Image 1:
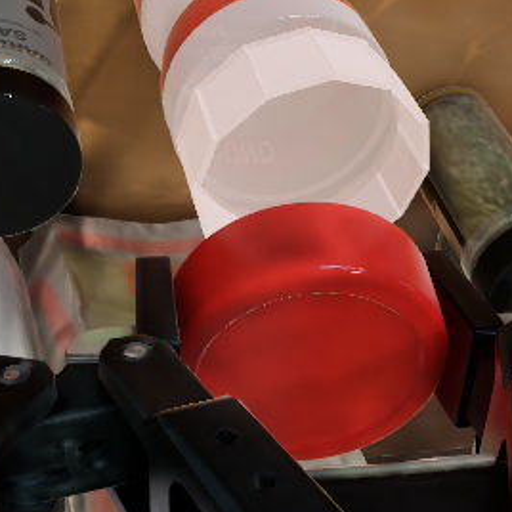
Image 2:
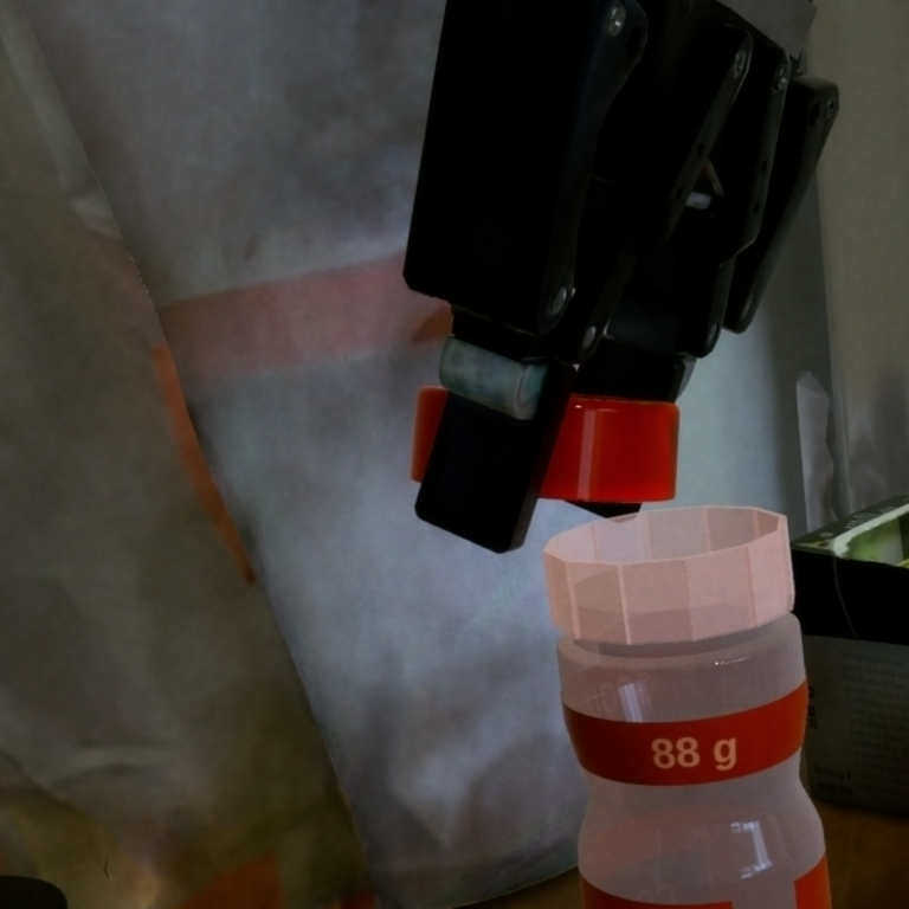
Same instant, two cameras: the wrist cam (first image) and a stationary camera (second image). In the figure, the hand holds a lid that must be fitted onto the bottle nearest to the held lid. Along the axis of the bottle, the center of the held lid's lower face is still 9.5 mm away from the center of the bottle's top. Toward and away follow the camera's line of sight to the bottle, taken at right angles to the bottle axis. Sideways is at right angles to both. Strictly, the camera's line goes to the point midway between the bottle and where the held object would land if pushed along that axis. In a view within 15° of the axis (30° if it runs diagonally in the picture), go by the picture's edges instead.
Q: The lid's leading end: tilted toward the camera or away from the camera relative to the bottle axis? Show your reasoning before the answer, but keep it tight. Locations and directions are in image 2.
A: If it were straight, the lid would be seen about 80° from end-on
It's seen about 86° from end-on
Its back end leans 86 - 80 = 6° away from the camera, so its leading end points toward the camera
Answer: toward
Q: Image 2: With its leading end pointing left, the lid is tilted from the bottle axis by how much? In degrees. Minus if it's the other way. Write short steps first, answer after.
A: Leading end at (542, 488)
10 mm back along its center line: (545, 439)
If it were straight, that would be at (535, 440)
The difference has a component of 9.5 px right
At about 4.9 px/mm, that's 9.5 / 4.9 = 1.9 mm
Its back end leans asin(1.9 / 10) = 11° that way, so its leading end points left
Answer: 11
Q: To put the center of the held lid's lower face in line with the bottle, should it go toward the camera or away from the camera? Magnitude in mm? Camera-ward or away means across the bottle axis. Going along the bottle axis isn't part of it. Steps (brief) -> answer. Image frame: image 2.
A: Image 2: leading end at (542, 488), bottle at (664, 533)
Image 1: leading end at (299, 309), bottle at (316, 180)
Let g be the gap along the axis, d the offset away from image 2's camera, and s the offset to the right in image 2
s ≈ -23.1 mm
In image 2 it looks 11.9 mm out along the axis: 0.98 g + 0.21 d + 0.01 s = 11.9
In image 1 it looks -13.9 mm across the axis (right is positive): -1.0 d + 0.04 s = -13.9
Solving: g = 9.6 mm, d = 13.0 mm
Answer: toward, 13.0 mm
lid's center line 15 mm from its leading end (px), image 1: (308, 362)
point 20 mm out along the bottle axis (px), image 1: (350, 255)
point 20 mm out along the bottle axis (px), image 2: (652, 433)
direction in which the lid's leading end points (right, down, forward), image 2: [-0.07, 1.00, 0.05]
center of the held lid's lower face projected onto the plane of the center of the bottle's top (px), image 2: (548, 533)
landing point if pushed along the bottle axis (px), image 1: (287, 275)
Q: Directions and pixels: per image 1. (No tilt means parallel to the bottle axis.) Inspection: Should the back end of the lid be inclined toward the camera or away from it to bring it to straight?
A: The back end should be inclined 11° away from the camera.
